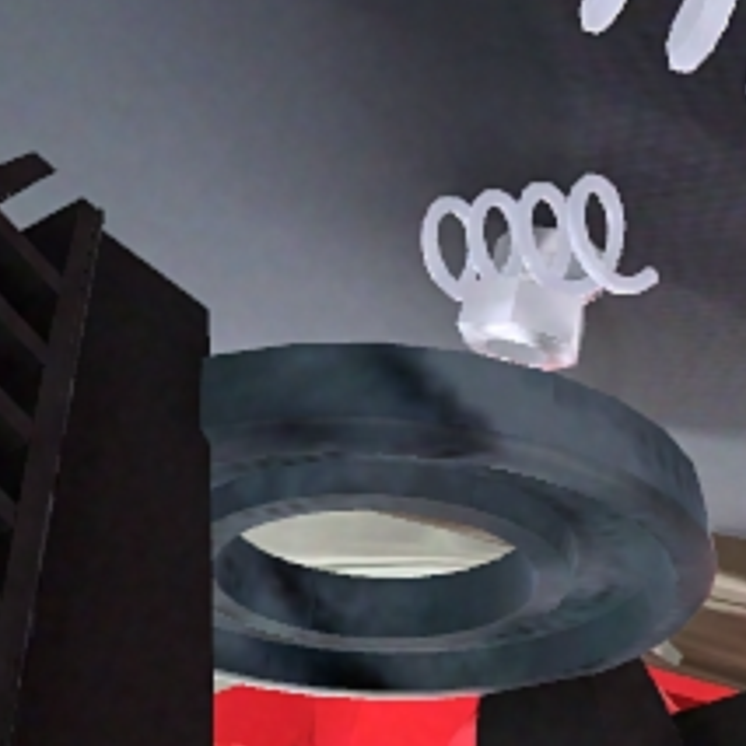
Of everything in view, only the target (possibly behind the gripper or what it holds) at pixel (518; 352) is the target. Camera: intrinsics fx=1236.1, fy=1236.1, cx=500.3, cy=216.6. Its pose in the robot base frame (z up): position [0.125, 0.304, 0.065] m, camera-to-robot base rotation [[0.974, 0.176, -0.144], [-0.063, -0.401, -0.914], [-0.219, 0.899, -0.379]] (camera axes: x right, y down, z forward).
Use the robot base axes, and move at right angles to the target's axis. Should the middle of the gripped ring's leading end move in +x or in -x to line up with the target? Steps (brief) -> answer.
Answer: Move right ≈ 7.2 mm, along [0.99, -0.15, 0.00]
Move away from the camera ≈ 0.4 mm, along [-0.15, -0.99, 0.00]
x: 7.2 × 0.99 + 0.4 × -0.15 = 7.1 mm
Answer: +x
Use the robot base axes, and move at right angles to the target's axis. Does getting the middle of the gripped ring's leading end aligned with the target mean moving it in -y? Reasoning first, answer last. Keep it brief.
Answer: Move right ≈ 7.2 mm, along [0.99, -0.15, 0.00]
Move away from the camera ≈ 0.4 mm, along [-0.15, -0.99, 0.00]
y: 7.2 × -0.15 + 0.4 × -0.99 = -1.5 mm
Answer: yes
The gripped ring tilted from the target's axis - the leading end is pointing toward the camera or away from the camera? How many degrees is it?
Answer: 17° away
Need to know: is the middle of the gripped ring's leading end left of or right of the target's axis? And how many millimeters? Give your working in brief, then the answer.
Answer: Leading end at (381, 515), target at (518, 352)
Gap along the axis ≈ 14.7 mm
Pushed straight on, it lands at (429, 329)
Its miss has a component of 92.3 px left
Scale that way ≈ 12.8 px/mm
Offset = 92.3 / 12.8 = 7.2 mm
Answer: 7.2 mm left
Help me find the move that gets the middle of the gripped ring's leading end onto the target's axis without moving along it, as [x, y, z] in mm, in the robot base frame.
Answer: [7.1, -1.5, 0.0]
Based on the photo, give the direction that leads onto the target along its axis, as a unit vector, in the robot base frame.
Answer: [0.00, 0.00, -1.00]
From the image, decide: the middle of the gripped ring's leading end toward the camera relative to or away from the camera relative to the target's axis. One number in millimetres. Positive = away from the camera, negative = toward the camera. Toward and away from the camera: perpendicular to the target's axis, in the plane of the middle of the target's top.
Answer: -0.4
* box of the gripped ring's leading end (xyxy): [46, 341, 702, 631]
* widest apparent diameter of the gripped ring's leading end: 656 px
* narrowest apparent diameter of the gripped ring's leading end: 288 px
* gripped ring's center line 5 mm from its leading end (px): (376, 581)
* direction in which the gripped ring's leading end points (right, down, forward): [0.01, -0.78, 0.62]
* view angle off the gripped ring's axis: 65°
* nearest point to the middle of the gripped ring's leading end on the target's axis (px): (476, 539)
